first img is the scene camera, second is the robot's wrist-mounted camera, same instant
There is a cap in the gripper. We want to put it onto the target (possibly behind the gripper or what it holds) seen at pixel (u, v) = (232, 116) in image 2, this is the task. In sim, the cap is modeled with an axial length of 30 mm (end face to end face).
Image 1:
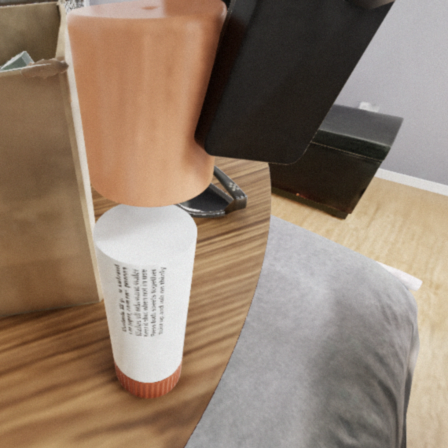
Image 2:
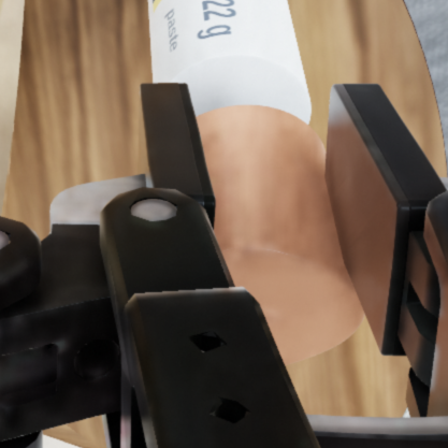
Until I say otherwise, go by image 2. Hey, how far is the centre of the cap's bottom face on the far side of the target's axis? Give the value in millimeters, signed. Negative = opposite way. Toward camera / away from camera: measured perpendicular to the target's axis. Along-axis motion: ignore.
-1.9

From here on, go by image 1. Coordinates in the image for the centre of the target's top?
(144, 228)

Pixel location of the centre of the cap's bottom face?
(150, 172)

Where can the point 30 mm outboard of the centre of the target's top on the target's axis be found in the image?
(141, 106)

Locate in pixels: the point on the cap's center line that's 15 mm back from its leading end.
(150, 103)

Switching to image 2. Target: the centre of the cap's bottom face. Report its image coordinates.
(240, 169)

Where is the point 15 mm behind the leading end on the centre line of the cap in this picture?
(252, 238)

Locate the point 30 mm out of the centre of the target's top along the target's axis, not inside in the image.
(251, 245)

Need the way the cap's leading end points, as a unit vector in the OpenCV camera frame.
[0.02, -0.57, 0.82]

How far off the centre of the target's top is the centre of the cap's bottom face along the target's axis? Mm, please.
15.3 mm

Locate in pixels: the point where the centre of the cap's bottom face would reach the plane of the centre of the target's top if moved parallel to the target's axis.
(231, 107)

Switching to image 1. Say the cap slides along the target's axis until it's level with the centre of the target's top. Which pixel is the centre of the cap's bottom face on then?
(150, 225)

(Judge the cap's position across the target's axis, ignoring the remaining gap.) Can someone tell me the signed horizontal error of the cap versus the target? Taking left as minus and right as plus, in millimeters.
+1.7 mm

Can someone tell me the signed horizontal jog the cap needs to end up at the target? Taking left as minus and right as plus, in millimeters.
-1.7 mm
